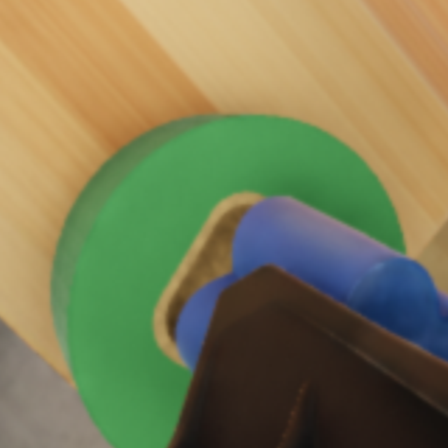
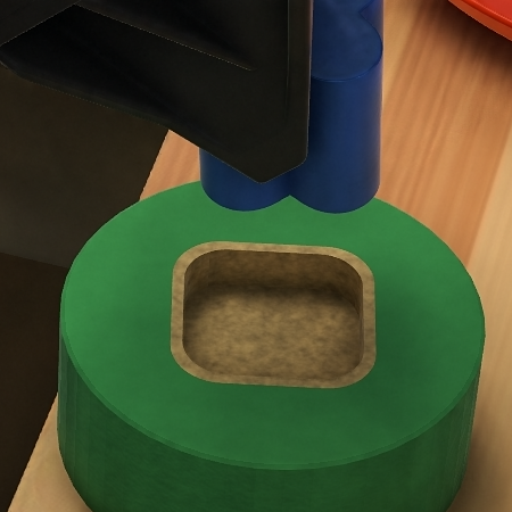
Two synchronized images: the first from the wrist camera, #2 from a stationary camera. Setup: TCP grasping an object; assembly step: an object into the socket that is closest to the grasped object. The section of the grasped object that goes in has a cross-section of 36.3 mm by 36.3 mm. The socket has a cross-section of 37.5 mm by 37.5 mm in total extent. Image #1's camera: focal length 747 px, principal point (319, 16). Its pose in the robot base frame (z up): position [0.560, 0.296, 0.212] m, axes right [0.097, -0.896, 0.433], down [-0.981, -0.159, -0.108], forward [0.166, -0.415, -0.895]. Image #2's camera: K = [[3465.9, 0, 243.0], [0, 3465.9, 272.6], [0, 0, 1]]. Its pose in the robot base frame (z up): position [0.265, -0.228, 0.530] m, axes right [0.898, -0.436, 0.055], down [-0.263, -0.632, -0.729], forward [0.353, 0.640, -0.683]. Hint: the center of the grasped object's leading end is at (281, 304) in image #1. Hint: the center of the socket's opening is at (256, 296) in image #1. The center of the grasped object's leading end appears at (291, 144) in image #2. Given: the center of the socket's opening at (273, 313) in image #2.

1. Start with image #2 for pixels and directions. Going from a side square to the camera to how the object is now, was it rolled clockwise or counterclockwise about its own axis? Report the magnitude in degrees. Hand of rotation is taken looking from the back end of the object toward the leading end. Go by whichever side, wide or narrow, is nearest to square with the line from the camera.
3° clockwise
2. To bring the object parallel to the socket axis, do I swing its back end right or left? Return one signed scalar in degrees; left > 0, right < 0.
-4
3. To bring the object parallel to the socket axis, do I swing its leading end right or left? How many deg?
4° left
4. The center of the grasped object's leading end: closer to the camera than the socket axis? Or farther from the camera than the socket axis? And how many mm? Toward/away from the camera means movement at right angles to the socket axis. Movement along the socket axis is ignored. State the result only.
11 mm farther
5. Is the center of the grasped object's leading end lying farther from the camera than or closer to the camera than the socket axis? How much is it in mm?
11 mm farther
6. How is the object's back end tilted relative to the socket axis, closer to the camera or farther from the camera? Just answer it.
Closer
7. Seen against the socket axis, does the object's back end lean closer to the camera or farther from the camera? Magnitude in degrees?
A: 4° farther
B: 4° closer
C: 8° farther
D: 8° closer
D
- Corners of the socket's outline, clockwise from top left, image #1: (236, 189), (350, 263), (276, 404), (150, 333)
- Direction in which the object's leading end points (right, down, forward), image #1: [-0.50, -0.03, 0.87]
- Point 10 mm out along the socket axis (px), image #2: (276, 278)
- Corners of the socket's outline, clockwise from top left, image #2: (185, 247), (362, 256), (364, 381), (180, 372)
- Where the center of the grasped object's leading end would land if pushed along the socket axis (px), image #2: (280, 275)
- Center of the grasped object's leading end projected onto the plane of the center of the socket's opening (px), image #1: (222, 268)
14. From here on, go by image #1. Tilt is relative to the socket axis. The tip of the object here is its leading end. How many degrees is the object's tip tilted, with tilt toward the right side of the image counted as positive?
-4°
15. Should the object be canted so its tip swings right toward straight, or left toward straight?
Right
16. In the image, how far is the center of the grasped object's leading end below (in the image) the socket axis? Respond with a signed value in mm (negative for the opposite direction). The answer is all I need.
-7
